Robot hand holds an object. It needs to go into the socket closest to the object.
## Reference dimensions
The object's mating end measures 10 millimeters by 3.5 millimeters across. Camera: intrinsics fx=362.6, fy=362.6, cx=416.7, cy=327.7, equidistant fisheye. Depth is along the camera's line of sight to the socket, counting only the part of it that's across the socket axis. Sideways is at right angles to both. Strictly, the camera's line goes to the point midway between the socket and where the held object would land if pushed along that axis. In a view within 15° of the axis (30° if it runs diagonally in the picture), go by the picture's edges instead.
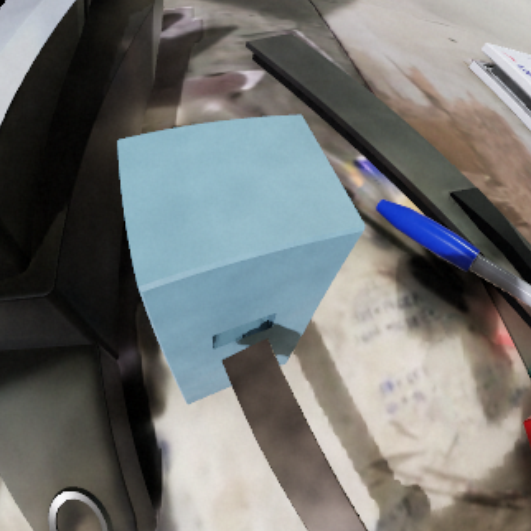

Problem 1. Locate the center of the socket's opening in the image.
(244,331)

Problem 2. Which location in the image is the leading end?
(244,349)

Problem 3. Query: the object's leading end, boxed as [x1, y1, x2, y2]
[221, 337, 268, 360]

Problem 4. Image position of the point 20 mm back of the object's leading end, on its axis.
(290,446)

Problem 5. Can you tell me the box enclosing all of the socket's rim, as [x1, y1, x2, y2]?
[212, 312, 277, 349]

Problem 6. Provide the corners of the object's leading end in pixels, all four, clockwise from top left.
(221,359), (267,337), (268,339), (222,360)

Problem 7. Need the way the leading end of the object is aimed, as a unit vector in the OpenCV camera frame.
[-0.48, -0.87, 0.13]

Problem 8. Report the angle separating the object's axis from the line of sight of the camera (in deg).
74

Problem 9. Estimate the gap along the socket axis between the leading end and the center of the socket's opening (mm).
5.3

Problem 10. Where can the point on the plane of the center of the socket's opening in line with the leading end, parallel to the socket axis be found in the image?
(234,324)

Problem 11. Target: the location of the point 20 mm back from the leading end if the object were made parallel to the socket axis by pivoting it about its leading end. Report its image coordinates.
(291,446)

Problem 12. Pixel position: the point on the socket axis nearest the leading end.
(253,354)

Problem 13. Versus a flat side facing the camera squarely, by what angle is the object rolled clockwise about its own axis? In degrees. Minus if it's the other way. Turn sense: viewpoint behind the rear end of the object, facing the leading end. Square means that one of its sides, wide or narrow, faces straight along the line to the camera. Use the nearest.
-5

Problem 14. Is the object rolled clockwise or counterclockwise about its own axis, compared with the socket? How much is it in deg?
16 degrees counterclockwise

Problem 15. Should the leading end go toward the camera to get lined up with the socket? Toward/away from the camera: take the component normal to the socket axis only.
No

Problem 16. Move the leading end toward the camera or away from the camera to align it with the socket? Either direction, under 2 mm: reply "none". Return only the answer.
Away

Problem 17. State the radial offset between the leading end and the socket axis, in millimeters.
5.9
